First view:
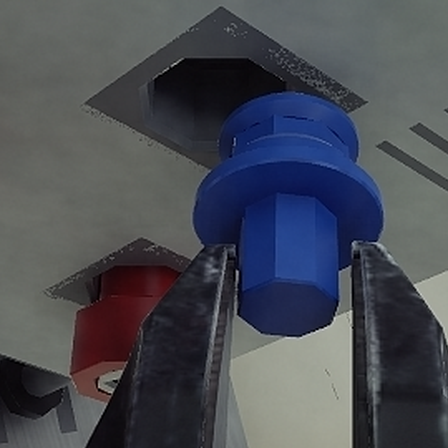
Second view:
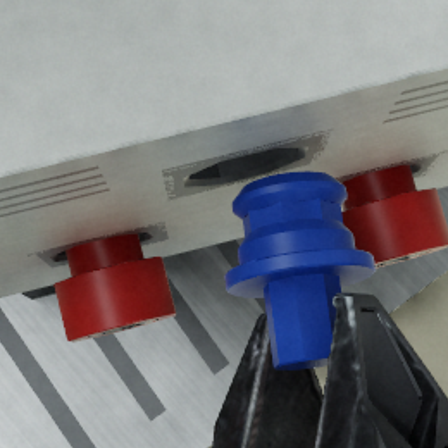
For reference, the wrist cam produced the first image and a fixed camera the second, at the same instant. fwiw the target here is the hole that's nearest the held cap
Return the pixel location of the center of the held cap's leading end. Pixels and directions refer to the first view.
(288, 132)

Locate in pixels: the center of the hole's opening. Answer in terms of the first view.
(217, 105)

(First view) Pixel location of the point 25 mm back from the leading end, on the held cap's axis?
(287, 288)

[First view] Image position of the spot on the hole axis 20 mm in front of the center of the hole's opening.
(214, 233)

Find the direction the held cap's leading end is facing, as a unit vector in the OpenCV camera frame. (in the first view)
[0.03, -0.74, 0.67]

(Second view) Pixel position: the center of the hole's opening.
(244, 165)

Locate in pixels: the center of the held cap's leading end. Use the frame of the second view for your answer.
(287, 185)

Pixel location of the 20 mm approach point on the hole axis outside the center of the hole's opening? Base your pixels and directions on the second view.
(275, 284)

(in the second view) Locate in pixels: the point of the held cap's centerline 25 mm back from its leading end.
(309, 344)

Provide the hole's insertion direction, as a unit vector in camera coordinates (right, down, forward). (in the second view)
[-0.25, -0.95, 0.19]

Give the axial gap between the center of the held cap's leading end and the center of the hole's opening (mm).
6 mm

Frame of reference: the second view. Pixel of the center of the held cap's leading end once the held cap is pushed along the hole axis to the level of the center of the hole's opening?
(277, 148)

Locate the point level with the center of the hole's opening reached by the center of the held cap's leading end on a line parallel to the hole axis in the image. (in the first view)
(287, 95)

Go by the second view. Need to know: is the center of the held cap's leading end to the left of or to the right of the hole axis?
right

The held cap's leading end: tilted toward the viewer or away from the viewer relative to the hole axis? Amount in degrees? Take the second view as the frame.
away, 6 degrees

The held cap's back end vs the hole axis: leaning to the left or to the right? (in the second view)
left

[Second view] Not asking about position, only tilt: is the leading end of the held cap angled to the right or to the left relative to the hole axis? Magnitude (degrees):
right, 7 degrees

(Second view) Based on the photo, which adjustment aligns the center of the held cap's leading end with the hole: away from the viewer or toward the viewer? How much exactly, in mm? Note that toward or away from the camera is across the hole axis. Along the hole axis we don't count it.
away, 8 mm

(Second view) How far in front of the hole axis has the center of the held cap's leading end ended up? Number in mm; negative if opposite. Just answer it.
+8
